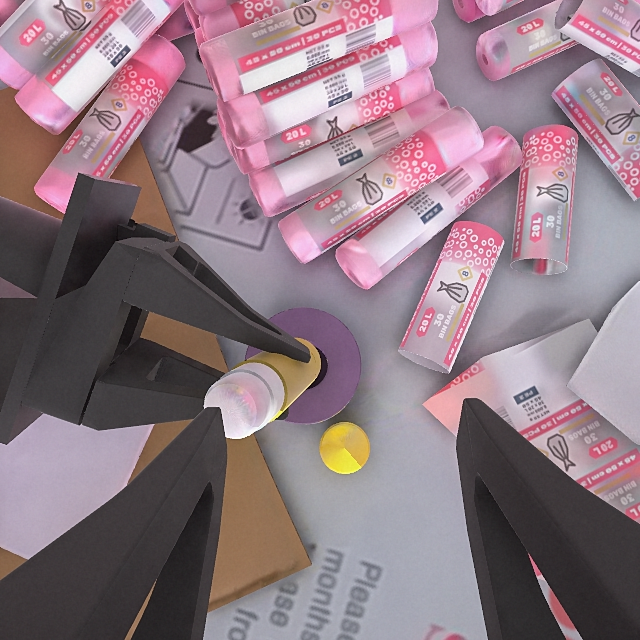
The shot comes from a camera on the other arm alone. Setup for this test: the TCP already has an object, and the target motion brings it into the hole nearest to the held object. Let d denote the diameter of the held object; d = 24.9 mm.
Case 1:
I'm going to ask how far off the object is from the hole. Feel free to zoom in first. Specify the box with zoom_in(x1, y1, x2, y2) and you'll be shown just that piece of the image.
zoom_in(190, 230, 380, 420)
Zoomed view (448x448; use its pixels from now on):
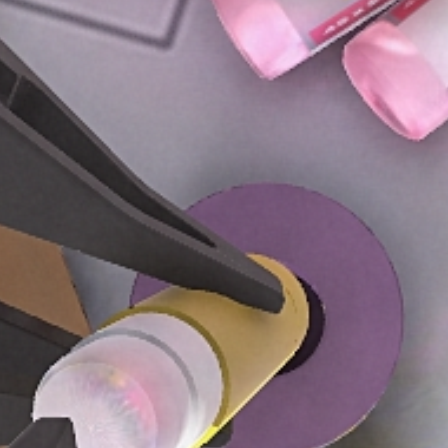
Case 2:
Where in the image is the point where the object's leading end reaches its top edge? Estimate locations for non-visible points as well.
[247, 252]
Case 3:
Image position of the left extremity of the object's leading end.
[193, 310]
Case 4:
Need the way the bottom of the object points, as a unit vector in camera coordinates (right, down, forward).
[0.19, -0.09, 0.98]
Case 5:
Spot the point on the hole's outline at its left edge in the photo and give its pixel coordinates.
[205, 317]
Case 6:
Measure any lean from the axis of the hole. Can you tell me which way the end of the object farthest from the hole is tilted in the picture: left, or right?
Left
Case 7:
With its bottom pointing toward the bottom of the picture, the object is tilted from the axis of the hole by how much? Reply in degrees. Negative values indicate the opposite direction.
-16
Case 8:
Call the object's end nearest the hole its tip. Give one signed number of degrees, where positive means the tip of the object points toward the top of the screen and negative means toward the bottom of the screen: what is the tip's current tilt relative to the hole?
16
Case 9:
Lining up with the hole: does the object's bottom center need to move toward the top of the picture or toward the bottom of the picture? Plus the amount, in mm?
up, 0.9 mm
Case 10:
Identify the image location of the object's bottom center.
[251, 311]
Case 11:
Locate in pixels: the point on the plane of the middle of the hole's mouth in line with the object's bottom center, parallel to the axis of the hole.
[257, 321]
